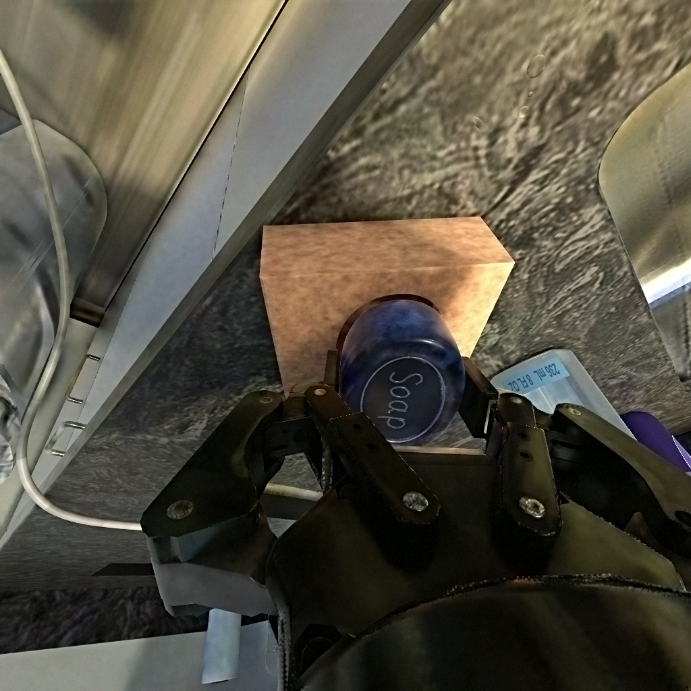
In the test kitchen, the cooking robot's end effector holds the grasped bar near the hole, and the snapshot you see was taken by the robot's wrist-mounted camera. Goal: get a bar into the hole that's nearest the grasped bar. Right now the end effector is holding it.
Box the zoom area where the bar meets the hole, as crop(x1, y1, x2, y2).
crop(280, 280, 500, 500)
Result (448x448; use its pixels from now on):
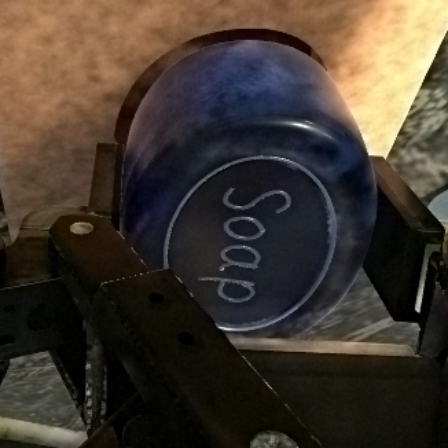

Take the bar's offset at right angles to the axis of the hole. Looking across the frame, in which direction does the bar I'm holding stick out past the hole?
To the right.

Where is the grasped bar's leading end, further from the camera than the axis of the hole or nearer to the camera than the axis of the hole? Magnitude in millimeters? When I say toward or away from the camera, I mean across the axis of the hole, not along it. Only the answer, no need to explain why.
5.3 mm nearer

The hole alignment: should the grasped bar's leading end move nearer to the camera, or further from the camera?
further

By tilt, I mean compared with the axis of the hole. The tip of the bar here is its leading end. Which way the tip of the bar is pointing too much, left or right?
It points too much to the right.

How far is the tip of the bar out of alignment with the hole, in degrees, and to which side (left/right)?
3 degrees, right

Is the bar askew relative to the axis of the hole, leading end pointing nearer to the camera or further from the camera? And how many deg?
14° further

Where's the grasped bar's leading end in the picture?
(232, 166)

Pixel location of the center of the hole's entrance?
(220, 139)

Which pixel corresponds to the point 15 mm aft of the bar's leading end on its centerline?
(240, 207)

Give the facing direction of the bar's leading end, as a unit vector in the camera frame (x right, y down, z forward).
[0.00, -0.60, 0.80]

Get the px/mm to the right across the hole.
3.8

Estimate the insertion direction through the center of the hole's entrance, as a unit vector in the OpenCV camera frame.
[-0.12, -0.75, 0.65]

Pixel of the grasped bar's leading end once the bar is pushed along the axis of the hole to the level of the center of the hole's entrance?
(221, 126)
